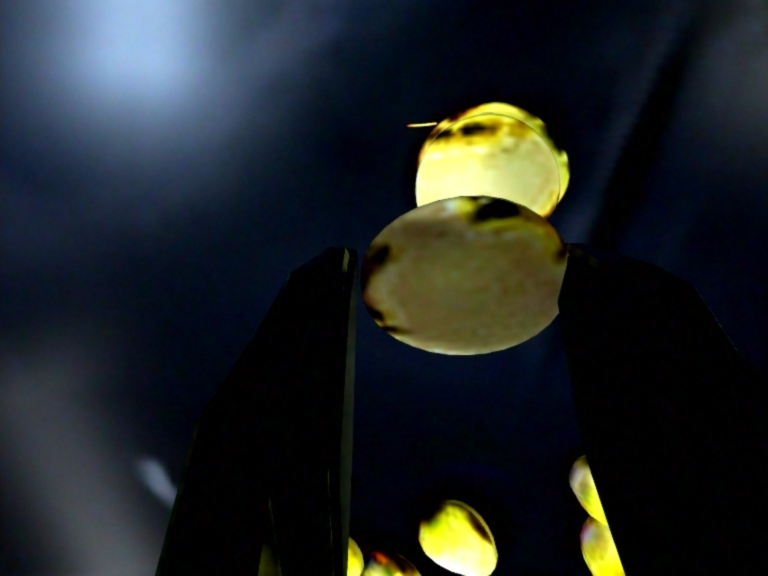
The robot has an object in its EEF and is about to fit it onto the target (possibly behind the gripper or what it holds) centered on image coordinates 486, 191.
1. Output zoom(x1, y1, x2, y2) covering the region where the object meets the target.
zoom(260, 10, 690, 440)
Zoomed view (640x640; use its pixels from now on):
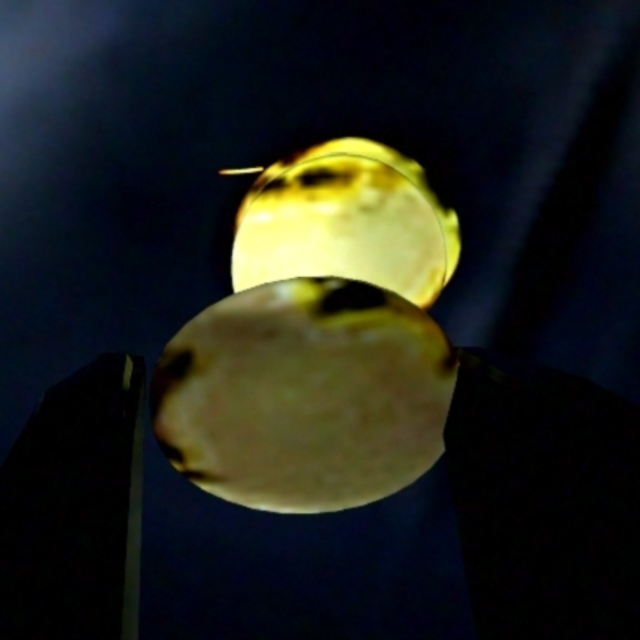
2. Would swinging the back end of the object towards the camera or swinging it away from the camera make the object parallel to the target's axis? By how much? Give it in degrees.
11.8° towards
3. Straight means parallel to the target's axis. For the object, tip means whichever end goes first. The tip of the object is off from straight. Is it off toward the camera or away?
toward
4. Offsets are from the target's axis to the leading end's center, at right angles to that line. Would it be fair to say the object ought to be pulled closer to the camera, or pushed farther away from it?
pushed
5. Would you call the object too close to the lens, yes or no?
Yes
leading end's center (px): [306, 396]
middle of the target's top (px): [337, 269]
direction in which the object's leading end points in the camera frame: [0.09, -0.65, 0.75]
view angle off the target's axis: 20.8°
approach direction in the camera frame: [0.09, -0.48, 0.87]
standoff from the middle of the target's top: 53.0 mm
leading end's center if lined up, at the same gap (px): [357, 437]
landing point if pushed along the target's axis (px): [301, 238]
